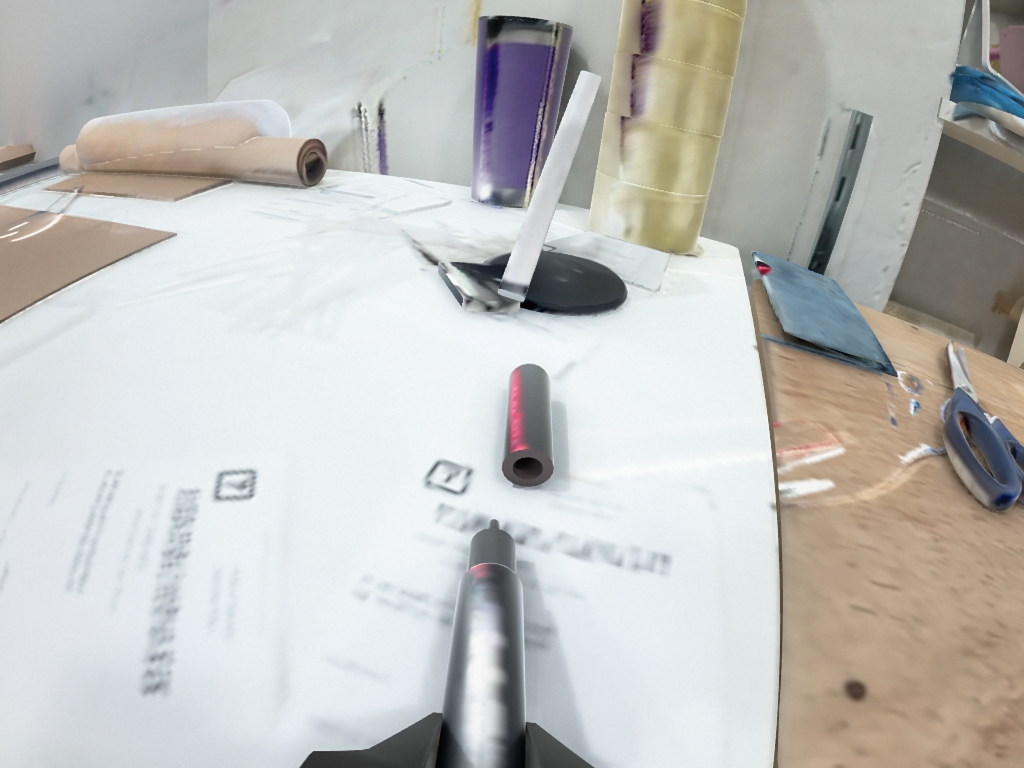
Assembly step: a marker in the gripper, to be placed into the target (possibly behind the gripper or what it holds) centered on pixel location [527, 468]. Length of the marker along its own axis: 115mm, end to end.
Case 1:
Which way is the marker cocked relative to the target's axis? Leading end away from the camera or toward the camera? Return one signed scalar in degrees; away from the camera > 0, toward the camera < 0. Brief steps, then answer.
If it were straight, the marker would be seen about 49° from end-on
It's seen about 31° from end-on
Its rear end leans 49 - 31 = 18° toward the camera, so its leading end points away from the camera
Final answer: +18
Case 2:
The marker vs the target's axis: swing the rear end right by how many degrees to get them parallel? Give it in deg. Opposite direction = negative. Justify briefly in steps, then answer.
Leading end at (494, 522)
50 mm back along its center line: (486, 651)
If it were straight, that would be at (480, 692)
The difference has a component of 5.7 px right
At about 4.92 px/mm, that's 5.7 / 4.92 = 1.2 mm
Its rear end leans asin(1.2 / 50) = 1° that way, so its leading end points left
Final answer: -1
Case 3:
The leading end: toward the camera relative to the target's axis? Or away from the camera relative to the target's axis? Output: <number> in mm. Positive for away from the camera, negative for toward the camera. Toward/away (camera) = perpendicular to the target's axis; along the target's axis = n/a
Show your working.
Leading end at (494, 522), target at (527, 468)
Gap along the axis ≈ 18.4 mm
Pushed straight in, it lands at (498, 476)
Its miss has a component of 9.5 px away from the camera
Scale that way ≈ 2.41 px/mm
Offset = 9.5 / 2.41 = 3.9 mm
Final answer: +3.9
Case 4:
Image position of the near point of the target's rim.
(528, 457)
